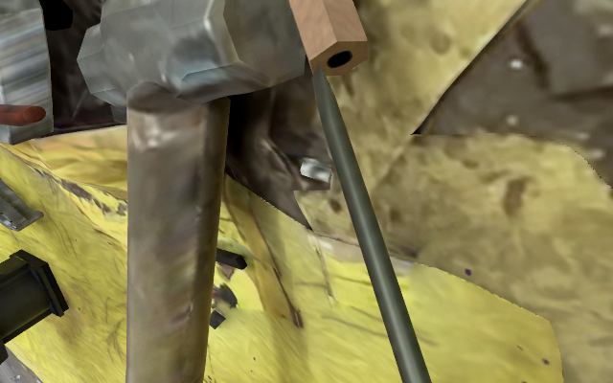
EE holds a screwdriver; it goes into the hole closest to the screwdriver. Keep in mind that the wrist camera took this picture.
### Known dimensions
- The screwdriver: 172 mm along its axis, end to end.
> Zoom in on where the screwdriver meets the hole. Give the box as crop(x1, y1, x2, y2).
crop(210, 10, 420, 220)
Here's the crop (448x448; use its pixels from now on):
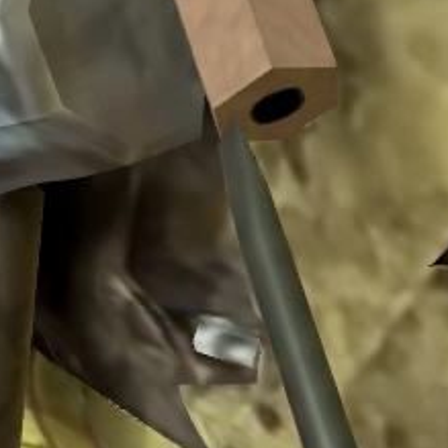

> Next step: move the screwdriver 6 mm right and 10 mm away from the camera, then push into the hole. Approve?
No. Tilt the screwdriver's tail end 8° away from the camera, pivoting on its leading end. Then make that move, and push it straight in.
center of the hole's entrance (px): [277, 106]
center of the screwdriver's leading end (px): [227, 133]
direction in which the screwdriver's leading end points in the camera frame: [-0.25, -0.88, 0.40]
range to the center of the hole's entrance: 12.1 cm
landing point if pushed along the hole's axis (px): [211, 84]
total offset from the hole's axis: 11 mm
